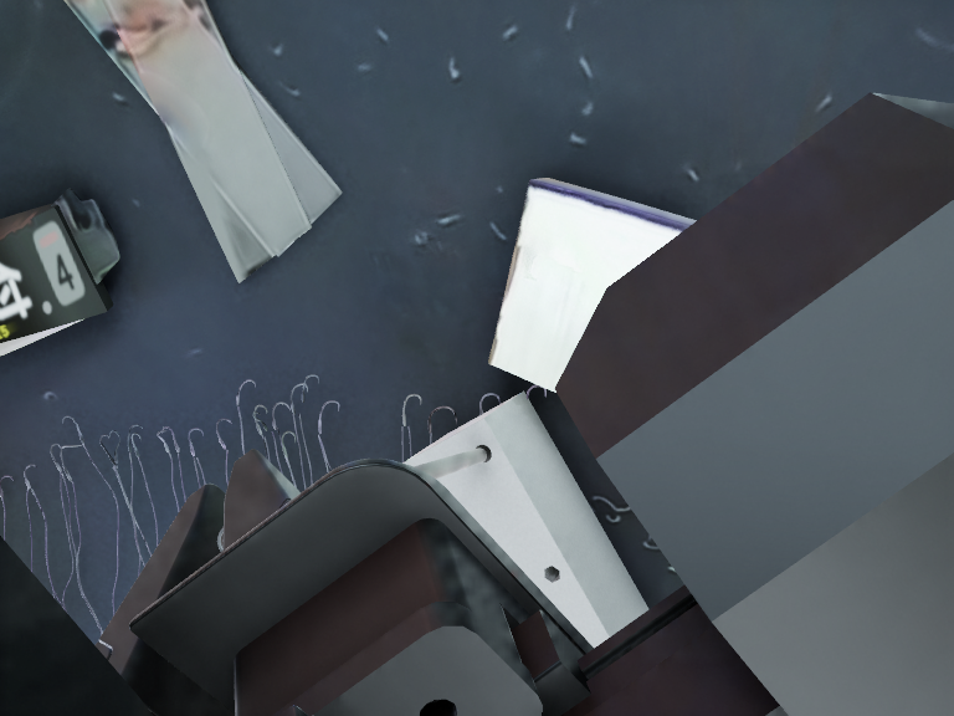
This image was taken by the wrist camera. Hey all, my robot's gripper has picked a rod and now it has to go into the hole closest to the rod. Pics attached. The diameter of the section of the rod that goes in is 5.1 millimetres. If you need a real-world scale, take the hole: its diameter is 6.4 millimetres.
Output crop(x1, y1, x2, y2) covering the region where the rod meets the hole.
crop(420, 400, 550, 530)
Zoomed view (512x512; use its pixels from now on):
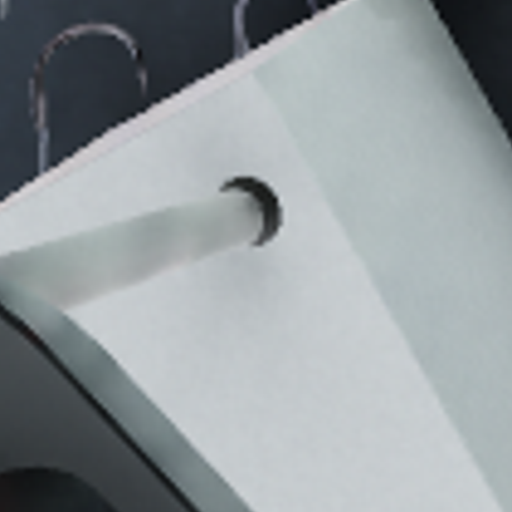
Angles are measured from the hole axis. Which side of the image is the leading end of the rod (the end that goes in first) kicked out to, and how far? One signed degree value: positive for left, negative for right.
12°
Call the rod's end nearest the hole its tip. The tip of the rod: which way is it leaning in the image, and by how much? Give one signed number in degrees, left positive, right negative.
12°
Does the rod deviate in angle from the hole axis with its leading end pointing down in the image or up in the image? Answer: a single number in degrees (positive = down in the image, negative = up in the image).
+13
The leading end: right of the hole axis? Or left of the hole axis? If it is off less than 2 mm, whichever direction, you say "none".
none
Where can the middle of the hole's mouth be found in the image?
[247, 211]
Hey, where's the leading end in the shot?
[235, 218]
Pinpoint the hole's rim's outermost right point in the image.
[282, 215]
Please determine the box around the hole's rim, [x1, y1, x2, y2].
[214, 175, 282, 247]
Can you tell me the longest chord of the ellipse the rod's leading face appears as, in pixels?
58
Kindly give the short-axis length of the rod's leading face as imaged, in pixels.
56
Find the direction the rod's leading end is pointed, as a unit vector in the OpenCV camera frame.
[0.15, 0.03, 0.99]
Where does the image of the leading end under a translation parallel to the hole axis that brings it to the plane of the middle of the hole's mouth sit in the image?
[244, 212]
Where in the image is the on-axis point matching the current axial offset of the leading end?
[239, 217]
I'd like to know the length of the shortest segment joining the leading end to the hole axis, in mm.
0.4
